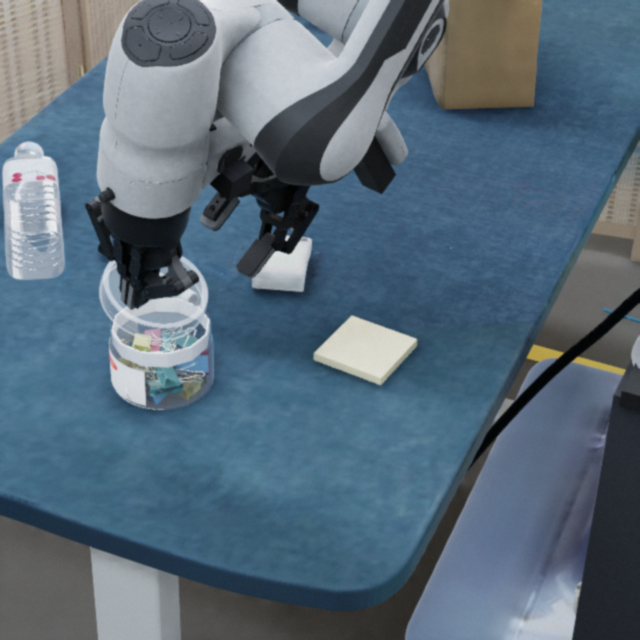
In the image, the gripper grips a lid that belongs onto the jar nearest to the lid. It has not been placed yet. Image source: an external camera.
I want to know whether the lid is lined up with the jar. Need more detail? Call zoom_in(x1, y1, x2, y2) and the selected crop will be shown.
zoom_in(60, 230, 240, 410)
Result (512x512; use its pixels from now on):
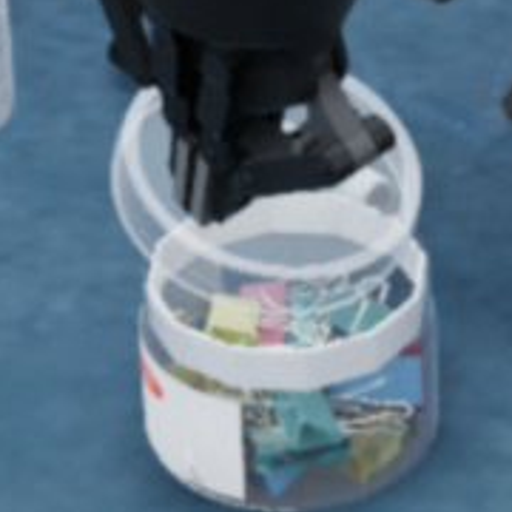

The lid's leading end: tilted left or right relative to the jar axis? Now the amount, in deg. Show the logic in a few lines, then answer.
Leading end at (261, 196)
10 mm back along its center line: (268, 177)
If it were straight, that would be at (260, 171)
The difference has a component of 7.1 px right
At about 3.05 px/mm, that's 7.1 / 3.05 = 2.3 mm
Its tail end leans asin(2.3 / 10) = 13° that way, so its leading end points left
=> Left, 13°

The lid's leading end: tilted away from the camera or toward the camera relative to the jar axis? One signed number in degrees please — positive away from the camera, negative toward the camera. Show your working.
Leading end at (261, 196)
10 mm back along its center line: (268, 177)
If it were straight, that would be at (260, 171)
The difference has a component of 4.4 px toward the camera
At about 1.72 px/mm, that's 4.4 / 1.72 = 2.6 mm
Its tail end leans asin(2.6 / 10) = 15° that way, so its leading end points away from the camera
=> 15

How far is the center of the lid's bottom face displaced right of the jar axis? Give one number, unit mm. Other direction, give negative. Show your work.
Leading end at (261, 196), jar at (286, 269)
Gap along the axis ≈ 23.6 mm
Pushed straight on, it lands at (264, 254)
Its miss has a component of 21.1 px left
Scale that way ≈ 3.01 px/mm
Offset = 21.1 / 3.01 = 7.0 mm
=> -7.0

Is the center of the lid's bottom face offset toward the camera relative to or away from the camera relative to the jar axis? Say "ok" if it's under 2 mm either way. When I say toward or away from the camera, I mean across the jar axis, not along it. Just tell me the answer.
Away

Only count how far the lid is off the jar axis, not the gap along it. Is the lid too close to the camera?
No.
